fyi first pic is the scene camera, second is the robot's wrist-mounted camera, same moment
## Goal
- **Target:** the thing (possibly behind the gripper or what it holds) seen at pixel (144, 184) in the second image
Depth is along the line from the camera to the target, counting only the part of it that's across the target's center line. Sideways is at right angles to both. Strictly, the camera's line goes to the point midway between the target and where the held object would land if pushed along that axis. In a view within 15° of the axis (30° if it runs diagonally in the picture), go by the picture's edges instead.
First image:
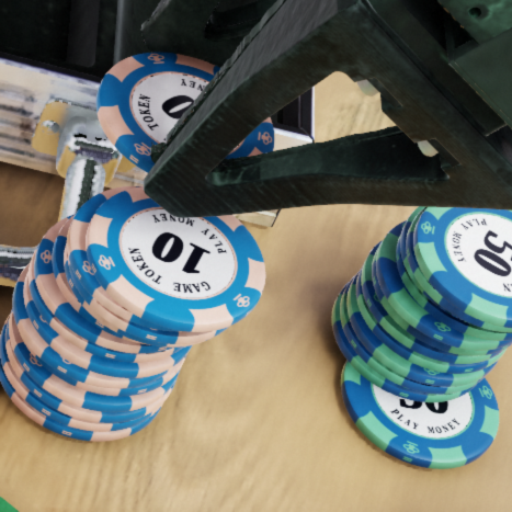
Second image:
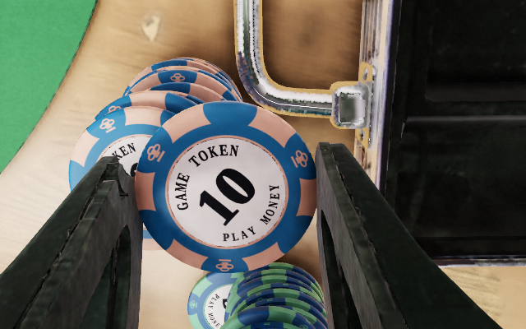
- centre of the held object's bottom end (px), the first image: [183, 125]
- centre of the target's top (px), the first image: [178, 252]
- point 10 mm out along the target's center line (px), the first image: [193, 221]
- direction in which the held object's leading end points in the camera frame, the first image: [-0.36, 0.69, 0.63]
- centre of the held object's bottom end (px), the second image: [227, 188]
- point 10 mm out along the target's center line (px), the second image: [134, 199]
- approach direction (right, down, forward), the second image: [-0.01, -0.32, 0.95]
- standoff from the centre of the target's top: 15.3 mm
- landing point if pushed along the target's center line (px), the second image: [232, 166]
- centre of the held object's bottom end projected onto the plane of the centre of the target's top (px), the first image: [162, 173]
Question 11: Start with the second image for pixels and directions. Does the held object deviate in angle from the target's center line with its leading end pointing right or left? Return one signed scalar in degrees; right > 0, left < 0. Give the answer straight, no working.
-1.5
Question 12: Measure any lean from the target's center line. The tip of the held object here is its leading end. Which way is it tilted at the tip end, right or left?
left
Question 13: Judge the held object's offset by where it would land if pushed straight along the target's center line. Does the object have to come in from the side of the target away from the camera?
No
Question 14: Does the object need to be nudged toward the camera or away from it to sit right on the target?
Away from it
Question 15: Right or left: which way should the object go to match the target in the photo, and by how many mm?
Left, 18.4 mm
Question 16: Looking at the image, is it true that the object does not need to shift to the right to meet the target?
Yes
